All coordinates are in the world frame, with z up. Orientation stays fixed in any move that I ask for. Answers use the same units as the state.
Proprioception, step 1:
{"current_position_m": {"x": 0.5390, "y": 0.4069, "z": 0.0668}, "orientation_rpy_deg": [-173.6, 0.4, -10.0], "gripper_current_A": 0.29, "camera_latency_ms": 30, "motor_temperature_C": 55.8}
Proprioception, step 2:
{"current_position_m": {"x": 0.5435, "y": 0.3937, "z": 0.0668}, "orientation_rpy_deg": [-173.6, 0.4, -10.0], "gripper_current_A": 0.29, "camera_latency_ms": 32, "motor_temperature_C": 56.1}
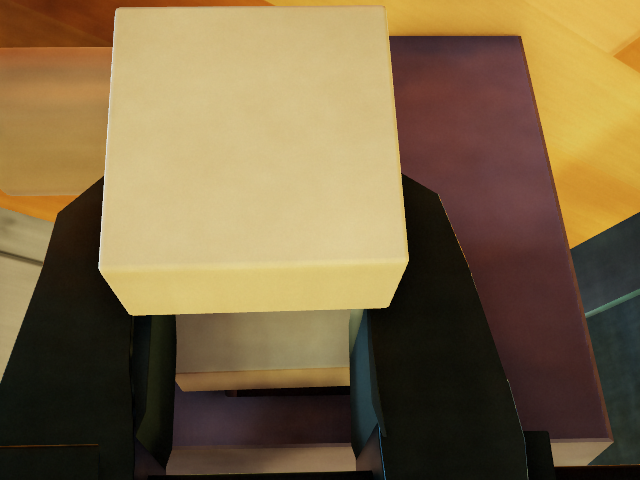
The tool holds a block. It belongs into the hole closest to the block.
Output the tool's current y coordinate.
0.3937 m
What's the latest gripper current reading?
0.29 A
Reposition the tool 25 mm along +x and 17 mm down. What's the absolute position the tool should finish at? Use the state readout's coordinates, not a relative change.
{"x": 0.5685, "y": 0.3937, "z": 0.0498}
